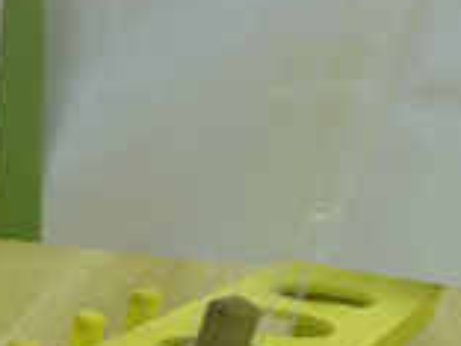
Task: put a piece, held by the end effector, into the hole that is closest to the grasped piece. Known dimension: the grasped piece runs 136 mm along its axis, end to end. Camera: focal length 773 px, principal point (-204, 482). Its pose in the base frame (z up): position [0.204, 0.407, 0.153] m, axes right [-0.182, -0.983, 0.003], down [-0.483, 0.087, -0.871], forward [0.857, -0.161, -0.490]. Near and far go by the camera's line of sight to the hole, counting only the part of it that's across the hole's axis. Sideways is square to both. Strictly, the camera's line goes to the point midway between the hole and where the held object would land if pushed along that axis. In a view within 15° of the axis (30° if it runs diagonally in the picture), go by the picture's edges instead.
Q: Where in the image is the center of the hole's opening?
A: (321, 294)
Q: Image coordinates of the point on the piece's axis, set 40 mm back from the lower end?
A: (373, 37)
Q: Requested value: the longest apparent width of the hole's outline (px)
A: 109 px
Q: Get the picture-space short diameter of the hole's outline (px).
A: 22 px
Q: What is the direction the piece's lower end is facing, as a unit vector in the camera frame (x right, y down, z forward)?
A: [-0.07, 0.91, 0.41]
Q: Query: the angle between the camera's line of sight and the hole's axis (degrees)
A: 77 degrees
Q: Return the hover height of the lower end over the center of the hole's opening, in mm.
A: 15.2 mm
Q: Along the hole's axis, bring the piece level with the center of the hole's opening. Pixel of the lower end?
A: (291, 290)
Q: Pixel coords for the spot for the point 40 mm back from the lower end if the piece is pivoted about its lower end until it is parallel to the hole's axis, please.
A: (373, 36)
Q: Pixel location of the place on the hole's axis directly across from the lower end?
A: (342, 230)
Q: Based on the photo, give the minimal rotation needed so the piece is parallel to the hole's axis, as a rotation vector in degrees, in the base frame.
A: [-5, -4, 0]
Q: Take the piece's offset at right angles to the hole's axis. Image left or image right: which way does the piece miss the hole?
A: Image left
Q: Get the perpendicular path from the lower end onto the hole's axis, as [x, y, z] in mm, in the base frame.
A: [-4.1, -4.8, 0.0]
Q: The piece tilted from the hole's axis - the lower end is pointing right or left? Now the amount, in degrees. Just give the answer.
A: 0 degrees
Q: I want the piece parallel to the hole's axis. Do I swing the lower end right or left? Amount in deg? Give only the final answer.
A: 0 degrees
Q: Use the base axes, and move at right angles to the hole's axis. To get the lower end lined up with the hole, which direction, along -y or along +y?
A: -y
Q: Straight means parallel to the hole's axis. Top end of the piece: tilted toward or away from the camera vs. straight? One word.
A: away
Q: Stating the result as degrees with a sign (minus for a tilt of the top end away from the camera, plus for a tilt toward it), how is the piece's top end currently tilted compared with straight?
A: -6°
